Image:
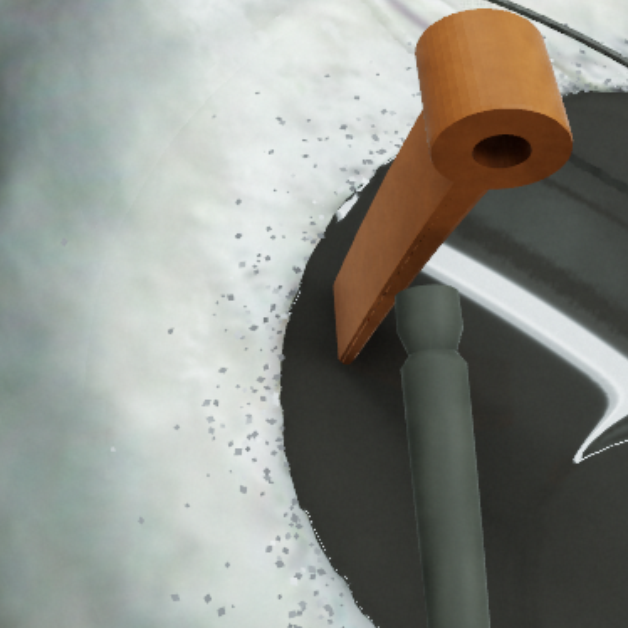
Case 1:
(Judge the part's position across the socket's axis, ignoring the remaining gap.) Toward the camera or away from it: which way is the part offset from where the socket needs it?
Toward

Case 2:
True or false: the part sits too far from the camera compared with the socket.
False

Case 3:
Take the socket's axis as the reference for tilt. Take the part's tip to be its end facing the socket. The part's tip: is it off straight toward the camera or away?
Toward, by 10°.

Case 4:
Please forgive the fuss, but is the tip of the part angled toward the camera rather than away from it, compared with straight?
Yes

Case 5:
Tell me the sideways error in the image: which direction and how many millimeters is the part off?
Left, 8.2 mm
